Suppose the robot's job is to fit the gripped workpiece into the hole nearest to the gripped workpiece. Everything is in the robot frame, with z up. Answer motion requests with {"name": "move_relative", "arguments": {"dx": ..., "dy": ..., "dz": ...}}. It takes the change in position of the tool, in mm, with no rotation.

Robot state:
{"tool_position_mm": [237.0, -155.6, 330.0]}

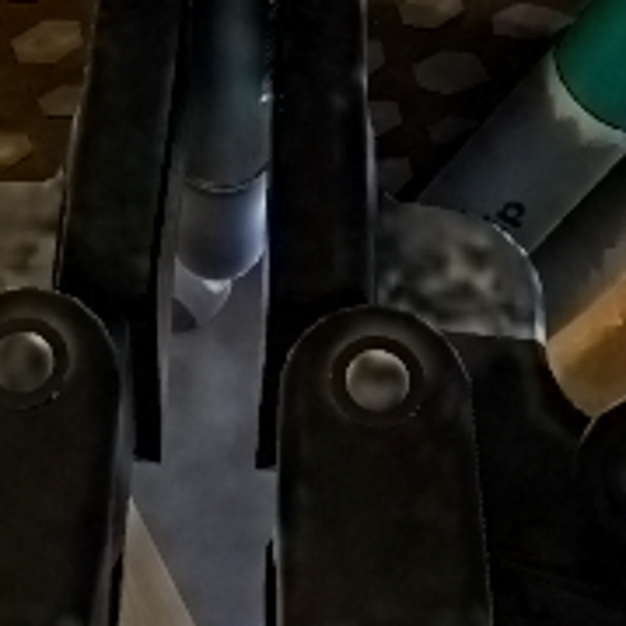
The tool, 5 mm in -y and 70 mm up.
{"name": "move_relative", "arguments": {"dx": 0.0, "dy": -5.0, "dz": 70.0}}
